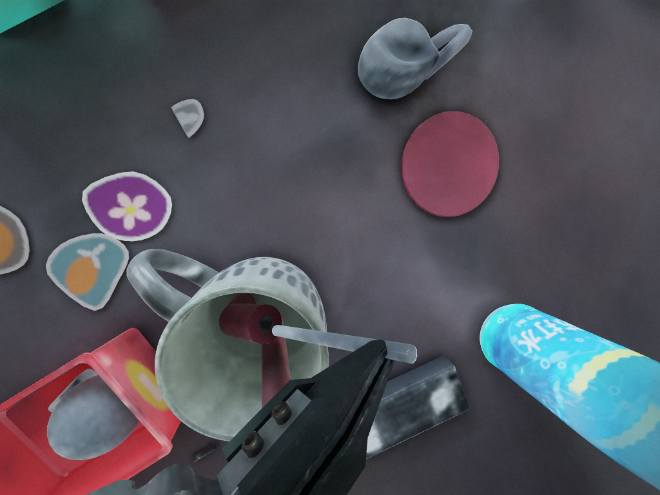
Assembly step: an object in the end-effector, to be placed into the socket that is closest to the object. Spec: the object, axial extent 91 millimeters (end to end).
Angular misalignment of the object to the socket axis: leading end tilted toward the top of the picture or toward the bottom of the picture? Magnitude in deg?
0°

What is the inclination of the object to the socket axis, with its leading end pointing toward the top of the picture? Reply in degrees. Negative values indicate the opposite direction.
0

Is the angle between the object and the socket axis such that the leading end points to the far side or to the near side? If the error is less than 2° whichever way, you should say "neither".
neither

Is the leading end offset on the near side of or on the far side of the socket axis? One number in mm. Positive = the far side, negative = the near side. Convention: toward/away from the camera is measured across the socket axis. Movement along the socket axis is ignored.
2.6

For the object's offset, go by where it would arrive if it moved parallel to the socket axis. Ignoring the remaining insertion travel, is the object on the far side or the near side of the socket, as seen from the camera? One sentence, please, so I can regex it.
It is on the far side.

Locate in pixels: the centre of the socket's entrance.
(266, 324)

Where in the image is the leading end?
(276, 330)

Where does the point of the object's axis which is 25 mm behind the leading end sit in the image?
(301, 334)

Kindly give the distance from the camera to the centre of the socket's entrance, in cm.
17.4 cm

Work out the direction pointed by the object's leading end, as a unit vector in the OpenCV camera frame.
[-0.68, 0.13, 0.72]

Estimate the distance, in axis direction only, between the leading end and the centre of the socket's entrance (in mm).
8.3

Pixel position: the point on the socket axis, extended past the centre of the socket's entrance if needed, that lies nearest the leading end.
(273, 325)

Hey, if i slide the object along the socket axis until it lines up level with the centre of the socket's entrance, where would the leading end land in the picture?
(268, 329)
